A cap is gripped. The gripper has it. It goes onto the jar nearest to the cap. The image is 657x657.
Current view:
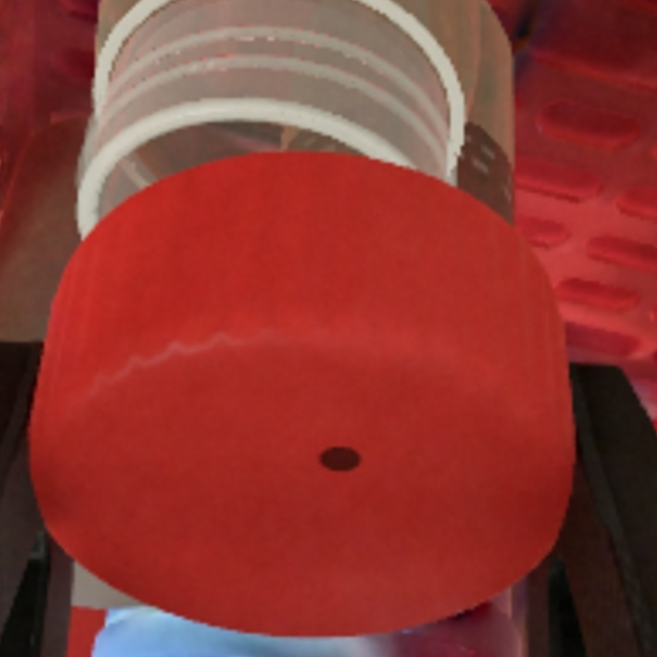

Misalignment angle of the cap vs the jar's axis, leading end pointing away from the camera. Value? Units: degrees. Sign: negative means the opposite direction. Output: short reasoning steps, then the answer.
Leading end at (305, 352)
10 mm back along its center line: (301, 445)
If it were straight, that would be at (294, 454)
The difference has a component of 8.2 px toward the camera
At about 6.16 px/mm, that's 8.2 / 6.16 = 1.3 mm
Its back end leans asin(1.3 / 10) = 7° that way, so its leading end points away from the camera
=> 7
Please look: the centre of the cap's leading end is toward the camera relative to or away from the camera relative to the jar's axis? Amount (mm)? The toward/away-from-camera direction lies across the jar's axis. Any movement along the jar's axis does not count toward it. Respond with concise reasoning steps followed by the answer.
Leading end at (305, 352), jar at (260, 247)
Gap along the axis ≈ 12.7 mm
Pushed straight on, it lands at (318, 238)
Its miss has a component of 16.1 px toward the camera
Scale that way ≈ 7.05 px/mm
Offset = 16.1 / 7.05 = 2.3 mm
=> 2.3 mm toward
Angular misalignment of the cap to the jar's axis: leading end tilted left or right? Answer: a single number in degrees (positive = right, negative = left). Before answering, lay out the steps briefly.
Leading end at (305, 352)
10 mm back along its center line: (301, 445)
If it were straight, that would be at (294, 454)
The difference has a component of 5.4 px right
At about 12.47 px/mm, that's 5.4 / 12.47 = 0.4 mm
Its back end leans asin(0.4 / 10) = 2° that way, so its leading end points left
=> -2
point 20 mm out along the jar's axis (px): (233, 431)
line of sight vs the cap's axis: 48 degrees
